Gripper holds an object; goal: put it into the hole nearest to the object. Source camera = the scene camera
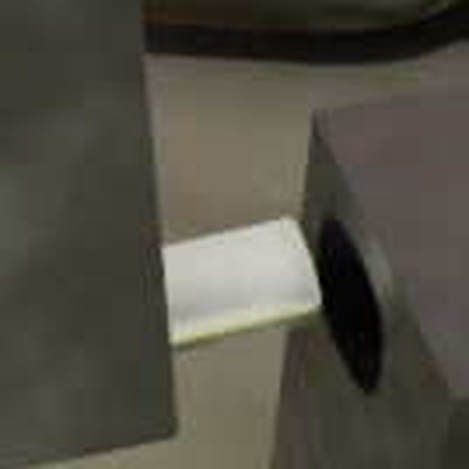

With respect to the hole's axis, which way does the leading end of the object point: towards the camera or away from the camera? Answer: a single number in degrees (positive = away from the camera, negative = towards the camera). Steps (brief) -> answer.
If it were straight, the object would be seen about 74° from end-on
It's seen about 82° from end-on
Its tail end leans 82 - 74 = 8° away from the camera, so its leading end points towards the camera
=> -8
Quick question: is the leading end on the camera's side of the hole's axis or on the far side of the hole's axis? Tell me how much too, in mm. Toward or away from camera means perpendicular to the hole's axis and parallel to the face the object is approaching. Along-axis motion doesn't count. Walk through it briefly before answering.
Leading end at [308, 267], hole at [348, 304]
Gap along the axis ≈ 3.4 mm
Pushed straight in, it lands at [352, 259]
Its miss has a component of 12.2 px towards the camera
Scale that way ≈ 4.18 px/mm
Offset = 12.2 / 4.18 = 2.9 mm
=> 2.9 mm to the camera's side
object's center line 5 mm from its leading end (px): [240, 283]
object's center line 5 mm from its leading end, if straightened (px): [241, 279]
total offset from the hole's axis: 4.3 mm
